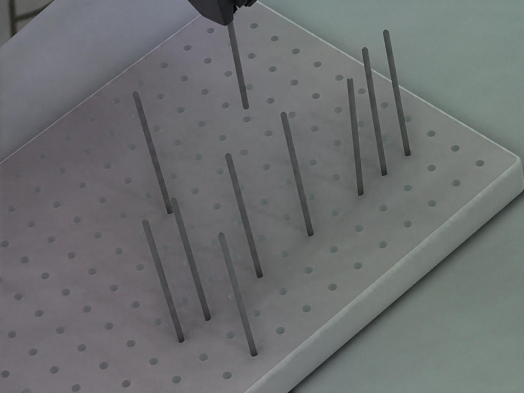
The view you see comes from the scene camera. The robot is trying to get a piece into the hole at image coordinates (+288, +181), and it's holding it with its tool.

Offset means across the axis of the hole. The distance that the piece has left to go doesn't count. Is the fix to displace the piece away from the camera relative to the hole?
Yes
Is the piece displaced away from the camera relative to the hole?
No
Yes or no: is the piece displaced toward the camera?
Yes
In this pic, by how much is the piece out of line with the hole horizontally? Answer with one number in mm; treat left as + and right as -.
+7 mm
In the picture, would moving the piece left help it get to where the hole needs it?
No
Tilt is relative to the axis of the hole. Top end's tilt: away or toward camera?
toward
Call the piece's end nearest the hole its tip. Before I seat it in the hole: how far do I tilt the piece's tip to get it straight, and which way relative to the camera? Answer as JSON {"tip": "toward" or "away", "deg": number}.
{"tip": "toward", "deg": 14}
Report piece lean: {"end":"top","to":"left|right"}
{"end":"top","to":"right"}
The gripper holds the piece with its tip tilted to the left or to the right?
The tip is tilted to the left.
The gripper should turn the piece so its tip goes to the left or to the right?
So the tip goes to the right.
